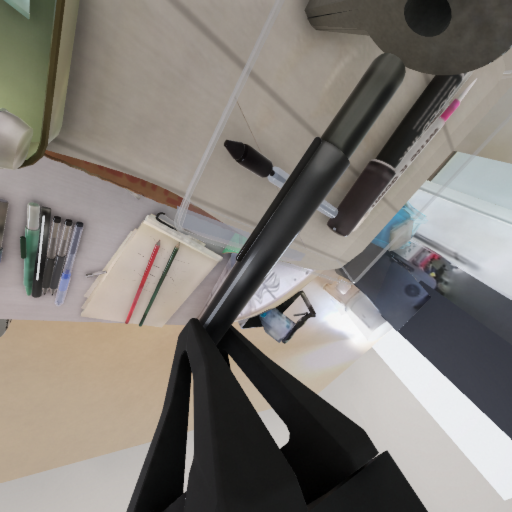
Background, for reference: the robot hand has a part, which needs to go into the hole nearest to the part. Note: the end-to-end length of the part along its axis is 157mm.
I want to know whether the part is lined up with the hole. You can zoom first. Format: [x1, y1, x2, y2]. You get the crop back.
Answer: [252, 0, 512, 260]
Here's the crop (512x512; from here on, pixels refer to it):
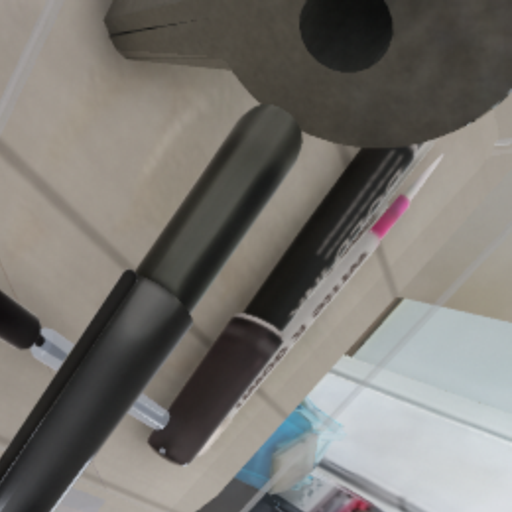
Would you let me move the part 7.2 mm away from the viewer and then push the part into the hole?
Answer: Not yet. That move goes the wrong way. Tilt the part's back end 5° away from the viewer, pivoting on its leading end. Move the part 7.2 mm toward the viewer. Then slide it straight in.
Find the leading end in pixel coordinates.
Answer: (275, 128)
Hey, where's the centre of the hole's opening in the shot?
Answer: (343, 30)
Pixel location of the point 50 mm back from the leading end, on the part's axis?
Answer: (100, 382)
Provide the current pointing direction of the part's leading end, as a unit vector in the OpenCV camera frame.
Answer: [0.54, -0.79, -0.29]
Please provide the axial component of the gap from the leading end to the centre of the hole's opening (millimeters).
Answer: 9.6 mm
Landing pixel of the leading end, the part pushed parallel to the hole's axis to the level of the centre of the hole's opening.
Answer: (319, 63)
